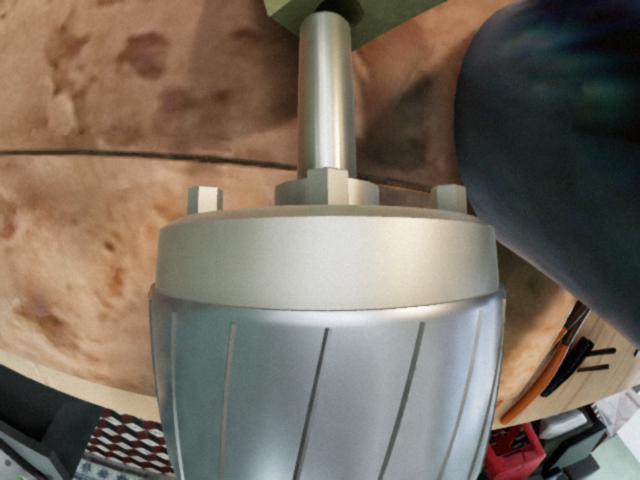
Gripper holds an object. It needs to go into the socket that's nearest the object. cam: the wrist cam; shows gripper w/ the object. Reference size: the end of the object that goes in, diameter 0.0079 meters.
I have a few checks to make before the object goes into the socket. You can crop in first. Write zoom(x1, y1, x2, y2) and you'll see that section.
zoom(210, 0, 450, 240)
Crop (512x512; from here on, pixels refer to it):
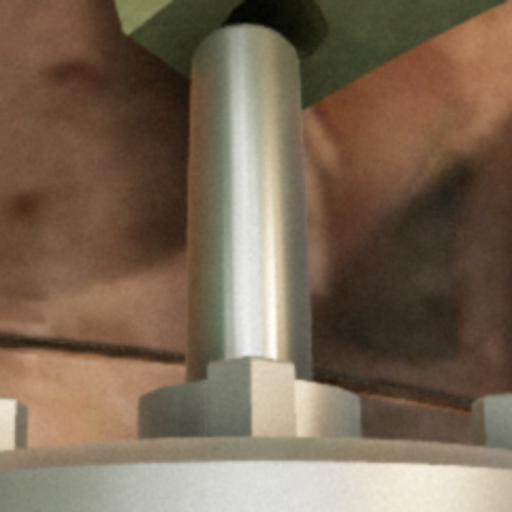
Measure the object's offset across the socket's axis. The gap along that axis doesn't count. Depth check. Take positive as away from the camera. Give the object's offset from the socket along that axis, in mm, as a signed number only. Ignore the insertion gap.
-1.5
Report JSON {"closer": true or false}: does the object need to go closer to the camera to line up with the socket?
{"closer": false}
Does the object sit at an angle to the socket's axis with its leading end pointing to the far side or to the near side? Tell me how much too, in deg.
near side, 4°
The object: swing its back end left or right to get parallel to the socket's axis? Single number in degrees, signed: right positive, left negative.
16
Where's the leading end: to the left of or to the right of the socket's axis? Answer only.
left
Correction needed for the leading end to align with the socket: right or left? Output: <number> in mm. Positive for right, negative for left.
2.8
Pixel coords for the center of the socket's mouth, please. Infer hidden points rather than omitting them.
[275, 32]
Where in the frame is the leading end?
[245, 52]
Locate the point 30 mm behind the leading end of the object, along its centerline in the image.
[249, 435]
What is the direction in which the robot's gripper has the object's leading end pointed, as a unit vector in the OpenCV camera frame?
[0.00, -1.00, 0.04]
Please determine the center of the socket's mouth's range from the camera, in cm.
5.8 cm
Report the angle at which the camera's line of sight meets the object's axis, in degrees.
49°
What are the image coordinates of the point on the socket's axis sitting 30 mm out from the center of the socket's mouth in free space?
[415, 355]
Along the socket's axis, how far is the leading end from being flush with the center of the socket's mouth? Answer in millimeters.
2.6 mm
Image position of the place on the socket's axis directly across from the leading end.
[284, 51]
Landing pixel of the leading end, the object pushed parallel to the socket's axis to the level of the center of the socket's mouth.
[236, 33]
